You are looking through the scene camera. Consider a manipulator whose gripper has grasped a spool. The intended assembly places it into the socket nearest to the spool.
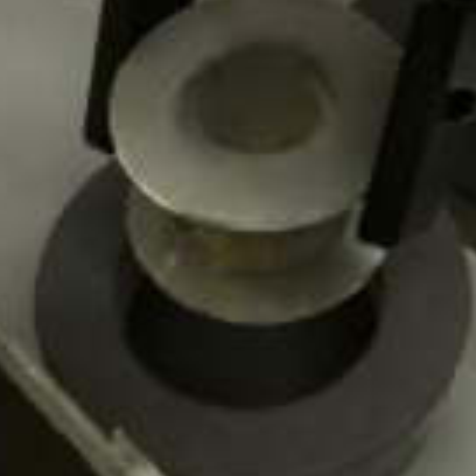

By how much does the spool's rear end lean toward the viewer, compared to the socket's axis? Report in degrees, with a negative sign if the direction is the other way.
-2
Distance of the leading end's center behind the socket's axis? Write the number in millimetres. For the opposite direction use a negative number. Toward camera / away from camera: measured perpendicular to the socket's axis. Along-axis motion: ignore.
13.7
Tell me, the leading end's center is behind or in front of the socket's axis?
behind
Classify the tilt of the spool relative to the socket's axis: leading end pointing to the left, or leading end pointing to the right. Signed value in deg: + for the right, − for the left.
-1
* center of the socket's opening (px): [247, 284]
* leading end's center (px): [259, 210]
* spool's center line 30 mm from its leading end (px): [259, 104]
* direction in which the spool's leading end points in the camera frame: [0.11, 0.46, 0.88]
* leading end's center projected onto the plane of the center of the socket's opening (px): [259, 223]
